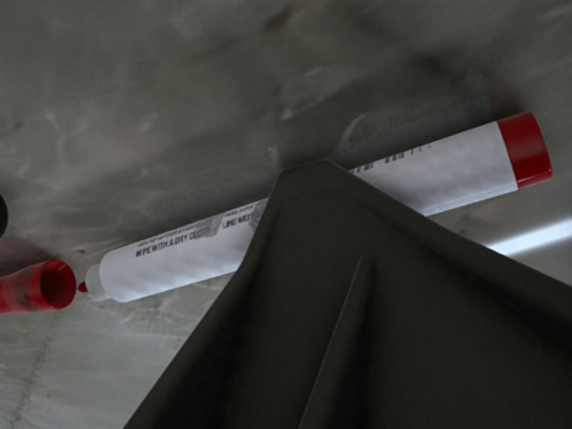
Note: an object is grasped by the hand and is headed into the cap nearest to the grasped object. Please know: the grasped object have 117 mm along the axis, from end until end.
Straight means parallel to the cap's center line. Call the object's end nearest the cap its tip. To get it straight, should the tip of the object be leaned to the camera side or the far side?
Lean it 4° to the camera side.

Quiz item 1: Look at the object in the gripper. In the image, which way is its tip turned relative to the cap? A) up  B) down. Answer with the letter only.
B

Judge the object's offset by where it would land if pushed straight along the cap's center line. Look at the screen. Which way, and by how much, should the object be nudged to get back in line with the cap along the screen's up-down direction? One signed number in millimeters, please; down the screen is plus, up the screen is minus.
-2.5 mm
